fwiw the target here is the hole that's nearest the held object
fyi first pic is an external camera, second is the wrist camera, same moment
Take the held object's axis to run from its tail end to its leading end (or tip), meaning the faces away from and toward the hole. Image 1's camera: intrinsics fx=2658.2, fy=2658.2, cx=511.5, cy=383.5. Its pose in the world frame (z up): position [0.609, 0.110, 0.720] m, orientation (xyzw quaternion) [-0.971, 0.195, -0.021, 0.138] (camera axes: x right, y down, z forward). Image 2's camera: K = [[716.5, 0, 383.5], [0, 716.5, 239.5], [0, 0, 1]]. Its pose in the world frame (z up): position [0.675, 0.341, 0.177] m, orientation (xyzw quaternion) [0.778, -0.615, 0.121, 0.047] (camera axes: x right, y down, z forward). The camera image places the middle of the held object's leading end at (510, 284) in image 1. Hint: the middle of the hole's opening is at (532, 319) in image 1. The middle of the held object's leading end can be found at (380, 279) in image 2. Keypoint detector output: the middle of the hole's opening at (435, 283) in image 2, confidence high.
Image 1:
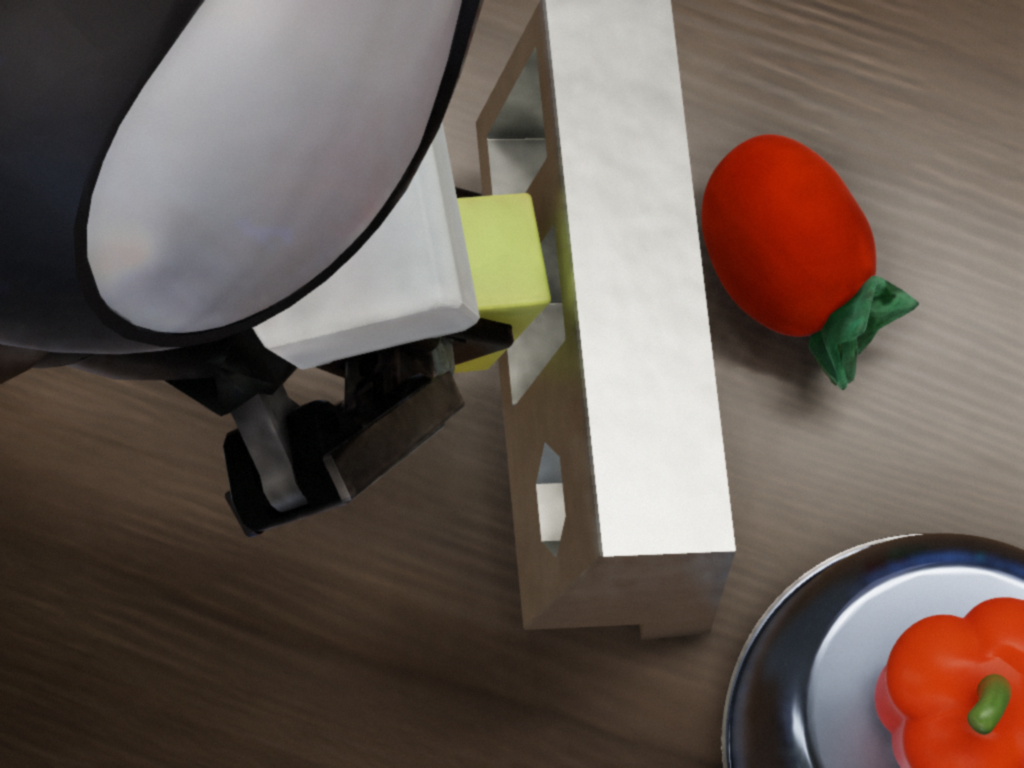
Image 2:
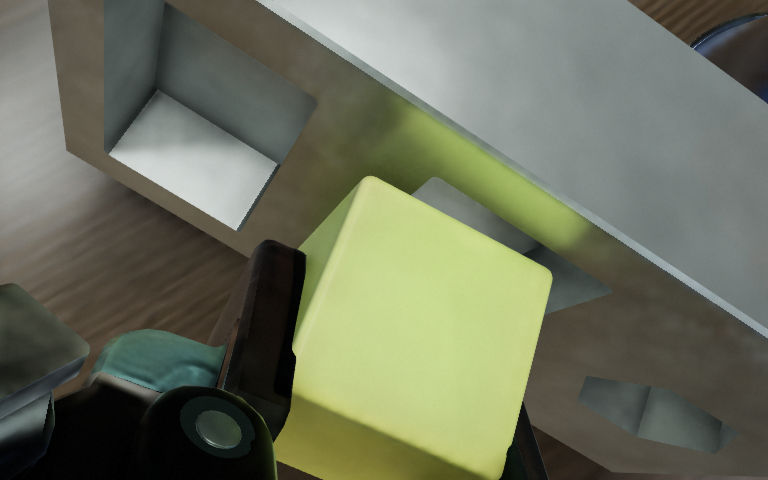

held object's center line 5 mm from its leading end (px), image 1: (492, 285)
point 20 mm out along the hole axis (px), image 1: (457, 320)
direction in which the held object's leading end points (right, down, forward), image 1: [0.95, -0.10, 0.30]
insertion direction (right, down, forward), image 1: [0.97, -0.02, 0.23]
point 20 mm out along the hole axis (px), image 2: (388, 385)
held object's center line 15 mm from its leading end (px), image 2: (349, 361)
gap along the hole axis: 5 mm
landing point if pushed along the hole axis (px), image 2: (393, 253)
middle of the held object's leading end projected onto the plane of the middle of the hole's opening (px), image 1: (530, 283)
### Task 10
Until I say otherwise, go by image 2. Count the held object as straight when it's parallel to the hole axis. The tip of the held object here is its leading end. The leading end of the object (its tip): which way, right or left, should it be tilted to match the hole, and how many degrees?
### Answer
Right, 6.1°
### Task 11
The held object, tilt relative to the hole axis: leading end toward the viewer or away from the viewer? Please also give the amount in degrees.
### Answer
1.3 degrees away
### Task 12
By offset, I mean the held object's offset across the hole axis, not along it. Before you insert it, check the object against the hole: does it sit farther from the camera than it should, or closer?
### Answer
Closer
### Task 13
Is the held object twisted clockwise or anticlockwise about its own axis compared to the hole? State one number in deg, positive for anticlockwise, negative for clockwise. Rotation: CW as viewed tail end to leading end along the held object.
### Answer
-1.1
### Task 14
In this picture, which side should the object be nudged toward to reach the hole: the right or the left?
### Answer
It should be nudged toward the right.
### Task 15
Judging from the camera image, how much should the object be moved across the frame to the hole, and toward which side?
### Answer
9 mm toward the right
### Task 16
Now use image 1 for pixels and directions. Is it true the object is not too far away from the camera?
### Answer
No
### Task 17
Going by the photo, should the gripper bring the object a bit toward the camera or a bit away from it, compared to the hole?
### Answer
A bit toward the camera, 2 mm.
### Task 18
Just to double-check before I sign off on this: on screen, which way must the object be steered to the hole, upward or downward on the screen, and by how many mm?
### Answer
Downward, 9 mm
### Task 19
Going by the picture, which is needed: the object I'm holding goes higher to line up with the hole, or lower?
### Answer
lower
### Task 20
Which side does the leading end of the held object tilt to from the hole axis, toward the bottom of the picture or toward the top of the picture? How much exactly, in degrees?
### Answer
4.4 degrees up
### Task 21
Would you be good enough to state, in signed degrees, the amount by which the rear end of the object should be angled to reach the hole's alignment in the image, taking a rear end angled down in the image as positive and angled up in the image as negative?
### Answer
-4.4°
